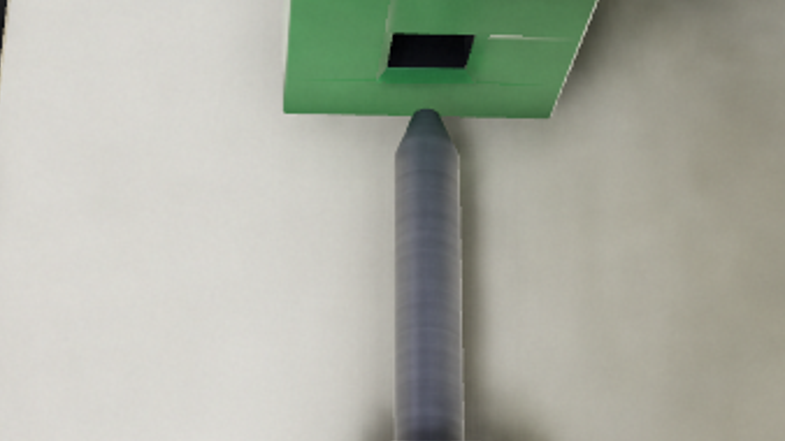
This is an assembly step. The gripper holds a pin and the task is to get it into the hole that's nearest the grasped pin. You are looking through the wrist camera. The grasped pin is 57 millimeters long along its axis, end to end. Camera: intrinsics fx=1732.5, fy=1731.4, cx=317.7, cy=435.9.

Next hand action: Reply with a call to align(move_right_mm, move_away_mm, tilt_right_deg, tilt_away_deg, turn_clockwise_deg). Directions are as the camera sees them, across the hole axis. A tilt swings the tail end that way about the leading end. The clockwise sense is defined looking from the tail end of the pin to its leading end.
align(0.4, -2.5, 0, 4, 0)

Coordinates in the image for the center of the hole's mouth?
[430, 56]

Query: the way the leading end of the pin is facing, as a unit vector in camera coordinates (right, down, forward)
[0.01, -0.94, 0.34]

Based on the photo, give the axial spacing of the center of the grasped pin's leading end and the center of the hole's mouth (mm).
3.4

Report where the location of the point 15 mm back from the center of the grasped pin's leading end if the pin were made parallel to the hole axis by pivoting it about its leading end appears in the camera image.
[427, 295]

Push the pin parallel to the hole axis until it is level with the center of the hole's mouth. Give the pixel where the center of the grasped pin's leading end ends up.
[425, 71]

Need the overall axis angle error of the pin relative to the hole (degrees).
4
